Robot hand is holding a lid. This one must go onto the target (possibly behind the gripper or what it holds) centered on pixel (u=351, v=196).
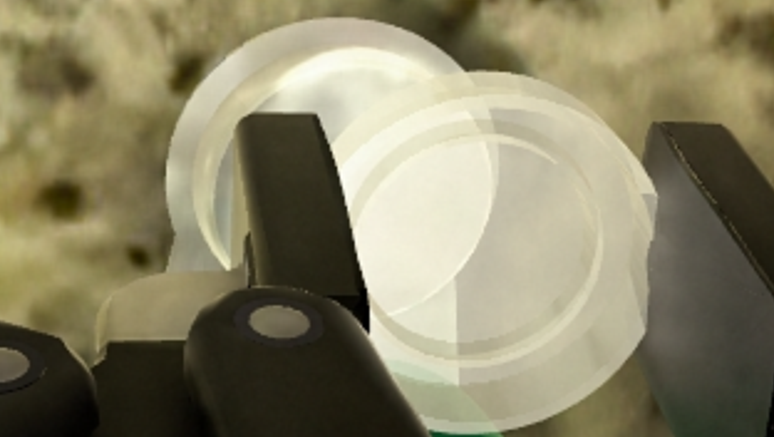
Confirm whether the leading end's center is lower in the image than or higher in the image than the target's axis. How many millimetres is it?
Lower, 2.1 mm
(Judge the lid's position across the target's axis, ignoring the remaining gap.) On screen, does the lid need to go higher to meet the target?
Yes
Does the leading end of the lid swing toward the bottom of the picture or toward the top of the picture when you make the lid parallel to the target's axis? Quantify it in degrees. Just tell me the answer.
Down, 8.8 deg
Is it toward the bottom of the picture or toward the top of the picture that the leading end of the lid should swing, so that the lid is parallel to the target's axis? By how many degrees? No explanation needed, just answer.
Down, 8.8 deg
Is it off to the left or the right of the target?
right
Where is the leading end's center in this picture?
(468, 233)
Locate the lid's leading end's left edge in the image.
(293, 232)
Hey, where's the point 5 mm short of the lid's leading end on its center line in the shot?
(478, 258)
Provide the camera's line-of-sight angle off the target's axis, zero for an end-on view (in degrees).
20.2 deg
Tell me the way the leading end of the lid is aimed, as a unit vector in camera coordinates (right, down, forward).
[-0.03, -0.33, 0.94]
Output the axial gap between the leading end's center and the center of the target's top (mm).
6.1 mm
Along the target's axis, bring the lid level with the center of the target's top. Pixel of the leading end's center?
(449, 215)
